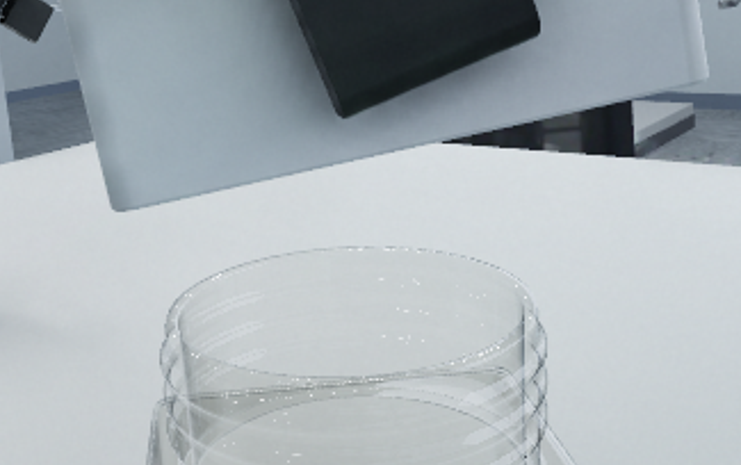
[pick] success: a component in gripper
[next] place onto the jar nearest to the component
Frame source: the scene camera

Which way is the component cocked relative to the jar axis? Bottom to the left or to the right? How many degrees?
Right, 9°
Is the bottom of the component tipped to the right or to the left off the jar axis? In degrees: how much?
Right, 9°
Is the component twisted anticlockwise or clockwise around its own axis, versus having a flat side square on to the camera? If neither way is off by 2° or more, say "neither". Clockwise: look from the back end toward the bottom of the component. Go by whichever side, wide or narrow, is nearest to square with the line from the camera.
Anticlockwise
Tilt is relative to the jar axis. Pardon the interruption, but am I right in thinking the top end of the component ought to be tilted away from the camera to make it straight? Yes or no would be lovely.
No
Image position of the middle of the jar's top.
(348, 301)
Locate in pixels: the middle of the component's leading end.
(370, 122)
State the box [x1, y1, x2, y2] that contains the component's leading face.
[108, 66, 720, 216]
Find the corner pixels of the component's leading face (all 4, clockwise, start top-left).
(155, 148), (526, 66), (720, 80), (108, 216)
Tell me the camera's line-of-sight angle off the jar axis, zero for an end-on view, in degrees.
69°
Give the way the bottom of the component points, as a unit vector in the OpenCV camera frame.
[0.21, 0.97, 0.15]
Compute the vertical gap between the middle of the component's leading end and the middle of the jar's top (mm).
22.0 mm
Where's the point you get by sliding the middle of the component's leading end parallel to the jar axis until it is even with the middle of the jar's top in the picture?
(378, 294)
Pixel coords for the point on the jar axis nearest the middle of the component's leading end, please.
(338, 127)
